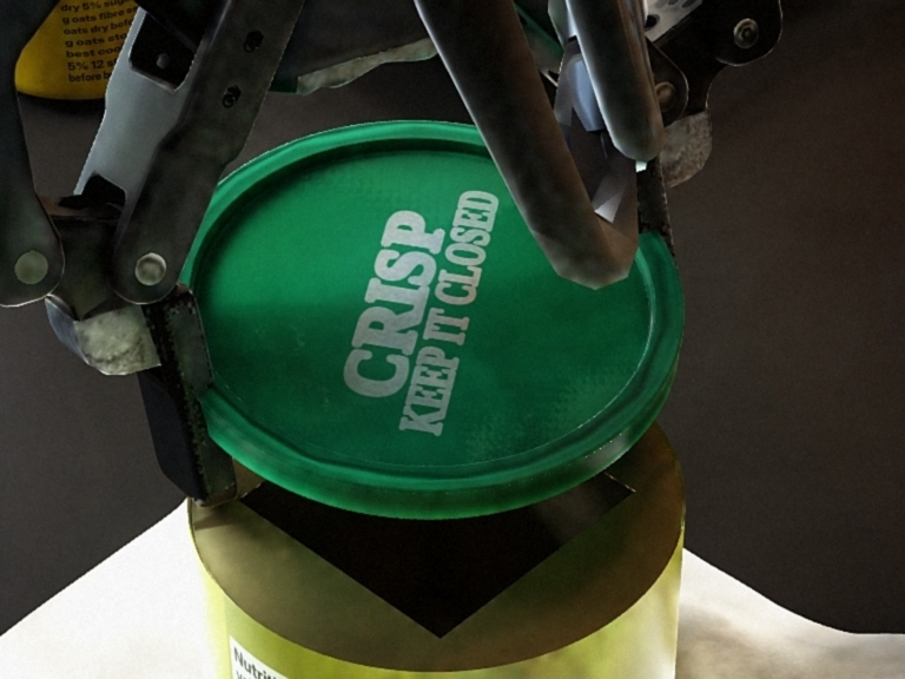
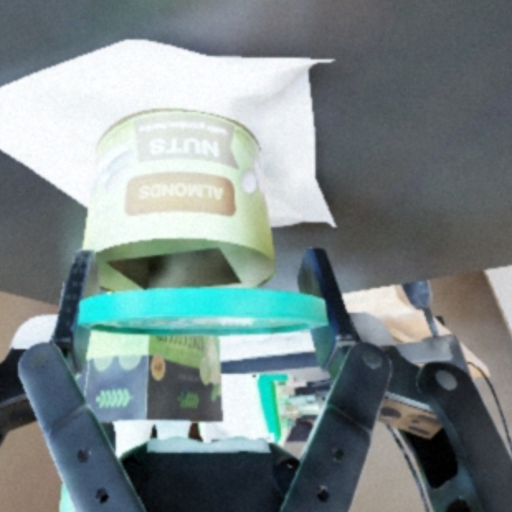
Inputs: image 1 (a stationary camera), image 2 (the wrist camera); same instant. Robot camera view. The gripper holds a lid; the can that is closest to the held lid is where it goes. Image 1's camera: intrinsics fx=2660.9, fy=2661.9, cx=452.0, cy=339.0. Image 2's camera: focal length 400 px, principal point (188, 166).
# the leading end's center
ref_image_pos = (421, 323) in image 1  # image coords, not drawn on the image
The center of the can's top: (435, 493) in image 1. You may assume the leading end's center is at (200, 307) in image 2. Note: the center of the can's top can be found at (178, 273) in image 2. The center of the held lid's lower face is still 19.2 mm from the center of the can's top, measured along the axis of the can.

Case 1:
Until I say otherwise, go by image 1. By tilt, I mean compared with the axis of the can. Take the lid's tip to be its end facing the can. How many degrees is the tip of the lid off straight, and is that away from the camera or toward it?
7°, away from the camera
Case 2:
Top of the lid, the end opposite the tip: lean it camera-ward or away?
Away
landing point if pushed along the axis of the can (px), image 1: (423, 409)
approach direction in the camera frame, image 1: [0.01, 0.78, 0.63]
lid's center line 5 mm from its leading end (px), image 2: (201, 321)
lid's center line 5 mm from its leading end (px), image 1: (422, 302)
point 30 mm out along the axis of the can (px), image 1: (433, 354)
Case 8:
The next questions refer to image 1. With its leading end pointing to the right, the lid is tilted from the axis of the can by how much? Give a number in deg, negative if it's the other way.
-3
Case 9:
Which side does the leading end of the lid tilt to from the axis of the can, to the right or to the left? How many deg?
left, 3 degrees
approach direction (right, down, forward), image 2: [-0.01, -0.84, 0.55]
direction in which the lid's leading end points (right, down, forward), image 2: [0.00, -0.90, 0.44]
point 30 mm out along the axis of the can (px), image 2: (178, 348)
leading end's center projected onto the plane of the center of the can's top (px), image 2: (199, 256)
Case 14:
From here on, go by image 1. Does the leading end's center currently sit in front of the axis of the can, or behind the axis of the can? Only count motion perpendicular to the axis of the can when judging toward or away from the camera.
behind
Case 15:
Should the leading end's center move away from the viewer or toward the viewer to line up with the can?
toward
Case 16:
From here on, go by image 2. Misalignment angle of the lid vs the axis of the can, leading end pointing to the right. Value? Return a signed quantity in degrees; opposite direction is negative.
1
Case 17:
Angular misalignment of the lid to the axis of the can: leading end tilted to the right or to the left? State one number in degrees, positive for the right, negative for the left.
1
